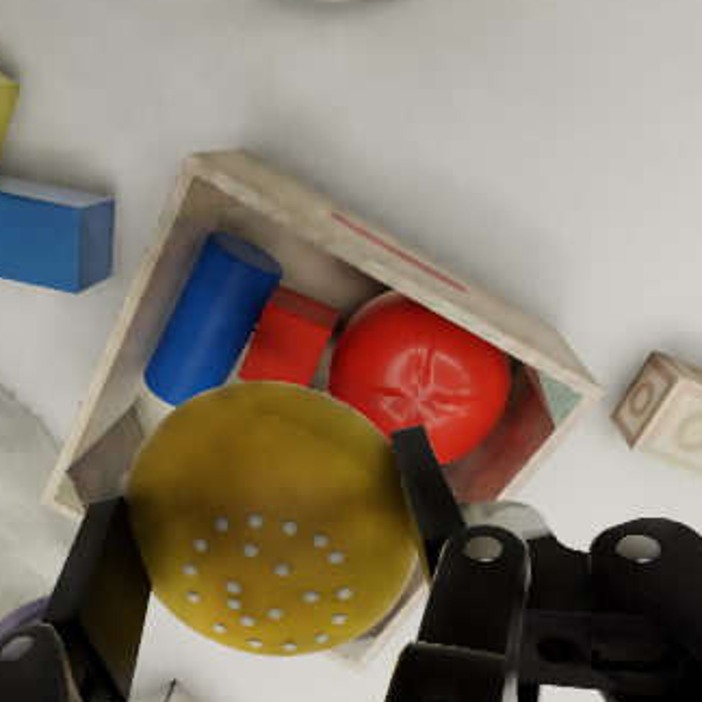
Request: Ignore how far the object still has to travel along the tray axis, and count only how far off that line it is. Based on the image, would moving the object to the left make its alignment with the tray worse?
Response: No
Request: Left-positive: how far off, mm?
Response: -1.4 mm
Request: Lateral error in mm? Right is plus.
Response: 1.4 mm
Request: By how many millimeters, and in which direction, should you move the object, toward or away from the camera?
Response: 13.7 mm away from the camera
